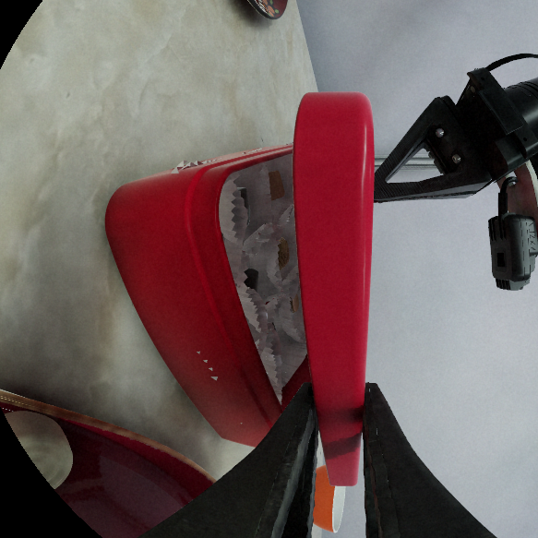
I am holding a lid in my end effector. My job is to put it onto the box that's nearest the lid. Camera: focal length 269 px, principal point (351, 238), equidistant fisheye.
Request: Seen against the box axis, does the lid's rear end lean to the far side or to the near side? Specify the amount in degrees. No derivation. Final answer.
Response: Far side, 7°
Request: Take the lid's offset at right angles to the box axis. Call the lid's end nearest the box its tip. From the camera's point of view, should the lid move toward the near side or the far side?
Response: Toward the far side.
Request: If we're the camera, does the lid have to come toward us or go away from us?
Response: away from us
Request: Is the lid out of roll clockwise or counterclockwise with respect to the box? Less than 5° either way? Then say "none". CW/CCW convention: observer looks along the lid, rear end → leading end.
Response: none
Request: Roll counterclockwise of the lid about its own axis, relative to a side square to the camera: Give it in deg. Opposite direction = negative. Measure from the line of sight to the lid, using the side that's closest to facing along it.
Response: +30
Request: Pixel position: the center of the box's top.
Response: (313, 283)
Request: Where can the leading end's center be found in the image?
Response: (332, 282)
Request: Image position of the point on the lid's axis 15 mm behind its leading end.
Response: (357, 282)
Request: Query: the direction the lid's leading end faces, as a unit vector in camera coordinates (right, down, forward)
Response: [-1.00, -0.01, 0.00]
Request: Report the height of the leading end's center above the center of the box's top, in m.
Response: 0.017 m
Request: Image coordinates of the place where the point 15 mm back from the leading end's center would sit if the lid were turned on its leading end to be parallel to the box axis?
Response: (357, 282)
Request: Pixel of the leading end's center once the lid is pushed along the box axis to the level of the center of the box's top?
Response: (304, 282)
